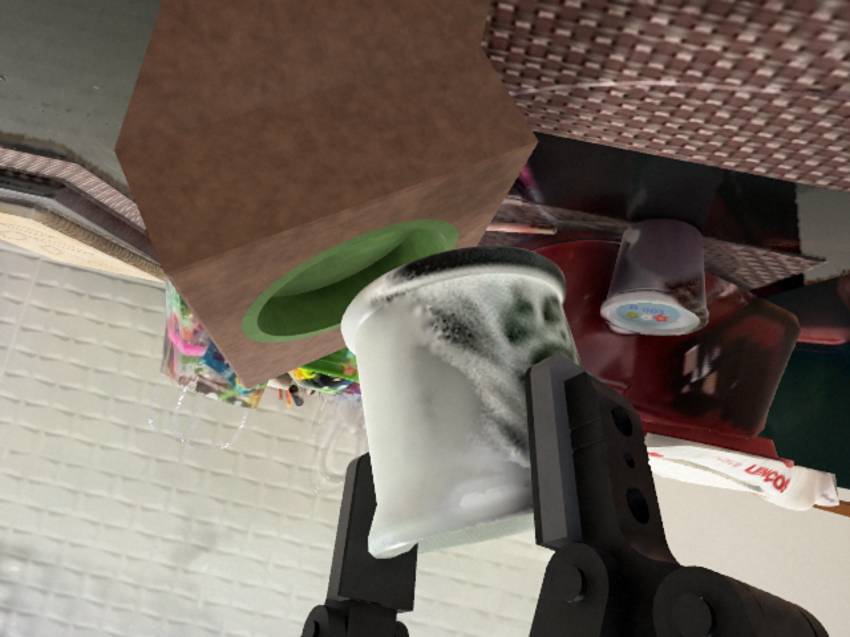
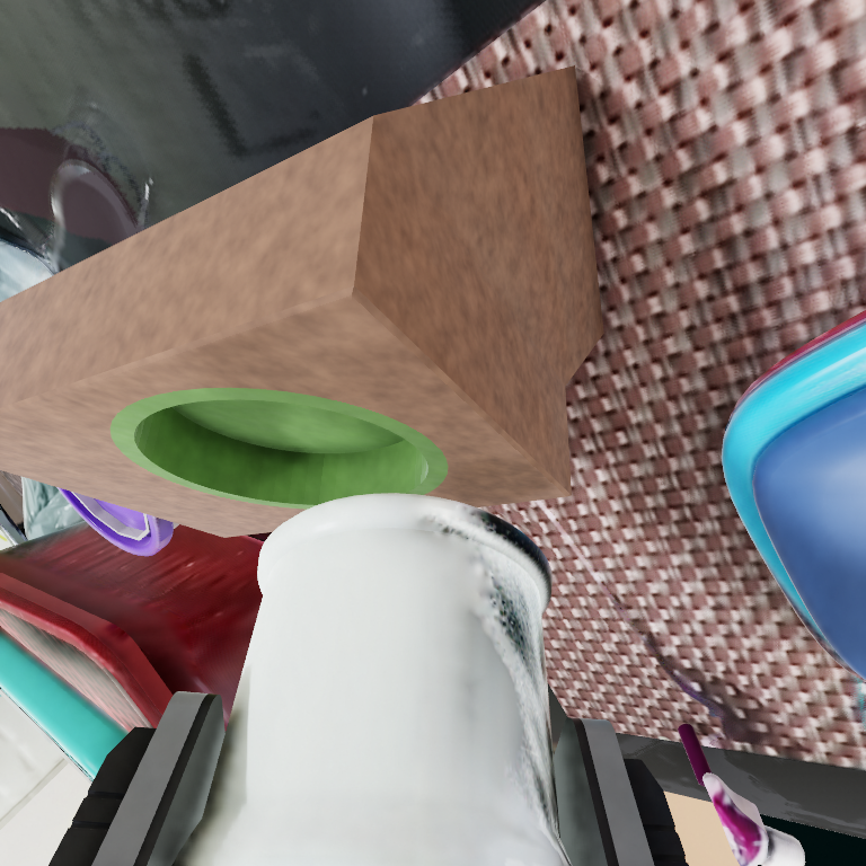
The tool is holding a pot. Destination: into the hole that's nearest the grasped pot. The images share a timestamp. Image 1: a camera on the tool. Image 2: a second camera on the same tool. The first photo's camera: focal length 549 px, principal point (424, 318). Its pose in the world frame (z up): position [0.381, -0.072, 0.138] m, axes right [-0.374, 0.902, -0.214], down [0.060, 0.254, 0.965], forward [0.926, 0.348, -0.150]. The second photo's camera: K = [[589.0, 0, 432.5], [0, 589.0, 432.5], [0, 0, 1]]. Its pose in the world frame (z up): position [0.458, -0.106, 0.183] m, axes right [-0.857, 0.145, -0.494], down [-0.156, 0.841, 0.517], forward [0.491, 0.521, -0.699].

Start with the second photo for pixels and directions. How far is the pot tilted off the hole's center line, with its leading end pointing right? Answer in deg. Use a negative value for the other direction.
4
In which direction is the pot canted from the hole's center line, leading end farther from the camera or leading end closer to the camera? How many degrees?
19 deg farther
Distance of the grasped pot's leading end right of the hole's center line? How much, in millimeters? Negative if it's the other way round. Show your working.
Leading end at (405, 576), hole at (287, 463)
Gap along the axis ≈ 24.5 mm
Pushed straight in, it lands at (411, 474)
Its miss has a component of 124.5 px right
Scale that way ≈ 4.19 px/mm
Offset = 124.5 / 4.19 = 29.7 mm
So: 29.7
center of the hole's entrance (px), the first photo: (355, 287)
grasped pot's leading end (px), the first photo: (452, 307)
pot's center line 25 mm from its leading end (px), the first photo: (472, 388)
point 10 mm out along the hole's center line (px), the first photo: (368, 313)
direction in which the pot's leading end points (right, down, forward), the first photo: [-0.19, -0.89, 0.42]
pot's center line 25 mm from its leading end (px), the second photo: (395, 689)
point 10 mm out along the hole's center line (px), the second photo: (281, 504)
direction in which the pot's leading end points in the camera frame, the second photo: [0.05, -0.73, 0.68]
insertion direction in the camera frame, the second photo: [0.04, -0.91, 0.41]
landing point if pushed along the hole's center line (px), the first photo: (414, 235)
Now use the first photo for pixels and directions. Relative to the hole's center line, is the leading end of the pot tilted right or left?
right
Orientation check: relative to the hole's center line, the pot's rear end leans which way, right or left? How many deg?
14 deg left
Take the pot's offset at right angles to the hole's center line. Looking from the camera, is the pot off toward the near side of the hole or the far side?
Near side
